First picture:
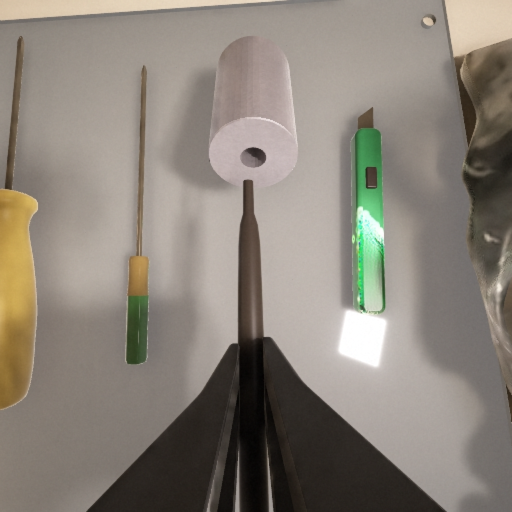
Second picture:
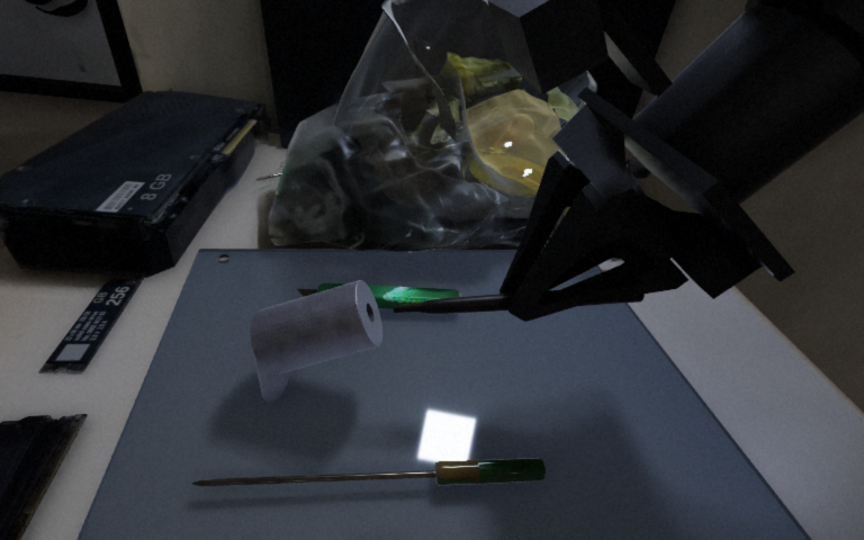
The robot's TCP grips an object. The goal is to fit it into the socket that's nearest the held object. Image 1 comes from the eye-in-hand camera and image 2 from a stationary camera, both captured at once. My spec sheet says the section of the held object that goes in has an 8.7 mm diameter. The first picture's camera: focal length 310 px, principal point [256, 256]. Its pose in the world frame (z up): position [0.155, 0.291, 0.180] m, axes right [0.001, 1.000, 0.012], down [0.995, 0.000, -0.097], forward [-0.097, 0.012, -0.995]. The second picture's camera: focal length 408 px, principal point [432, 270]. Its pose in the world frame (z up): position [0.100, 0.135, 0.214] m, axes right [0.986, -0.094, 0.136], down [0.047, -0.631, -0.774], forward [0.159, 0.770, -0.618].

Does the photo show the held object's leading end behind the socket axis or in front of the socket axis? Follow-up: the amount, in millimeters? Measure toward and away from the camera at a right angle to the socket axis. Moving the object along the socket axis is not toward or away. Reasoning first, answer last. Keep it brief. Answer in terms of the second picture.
The second picture: leading end at [393, 309], socket at [370, 312]
The first picture: leading end at [248, 181], socket at [253, 157]
Let g be the gap along the axis, d the offset away from the second picture's camera, and s the offset downward in the second picture
s ≈ 1.6 mm
In the second picture it looks 11.9 mm out along the axis: 0.96 g + 0.28 d = 11.9
In the first picture it looks -2.0 mm across the axis (right is positive): 0.73 d - 0.68 s = -2.0
Solving: g = 12.8 mm, d = -1.2 mm
So: In front, 1.2 mm
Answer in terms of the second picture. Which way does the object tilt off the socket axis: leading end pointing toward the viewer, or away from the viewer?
Toward
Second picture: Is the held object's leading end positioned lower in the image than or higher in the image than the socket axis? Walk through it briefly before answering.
Leading end at [393, 309], socket at [370, 312]
Gap along the axis ≈ 12.8 mm
Pushed straight in, it lands at [370, 315]
Its miss has a component of 3.0 px toward the bottom of the picture
Scale that way ≈ 1.89 px/mm
Offset = 3.0 / 1.89 = 1.6 mm
So: Lower
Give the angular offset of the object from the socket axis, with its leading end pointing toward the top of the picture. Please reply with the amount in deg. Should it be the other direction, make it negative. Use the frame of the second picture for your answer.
12
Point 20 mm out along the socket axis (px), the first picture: [253, 195]
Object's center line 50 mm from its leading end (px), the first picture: [250, 312]
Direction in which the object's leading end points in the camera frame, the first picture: [-0.02, -0.98, 0.21]
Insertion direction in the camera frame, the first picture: [-0.01, -0.86, 0.51]
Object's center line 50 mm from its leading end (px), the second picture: [486, 303]
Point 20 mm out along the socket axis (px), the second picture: [405, 302]
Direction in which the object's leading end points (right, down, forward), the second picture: [-0.99, 0.05, -0.10]
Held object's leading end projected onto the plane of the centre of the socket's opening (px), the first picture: [248, 158]
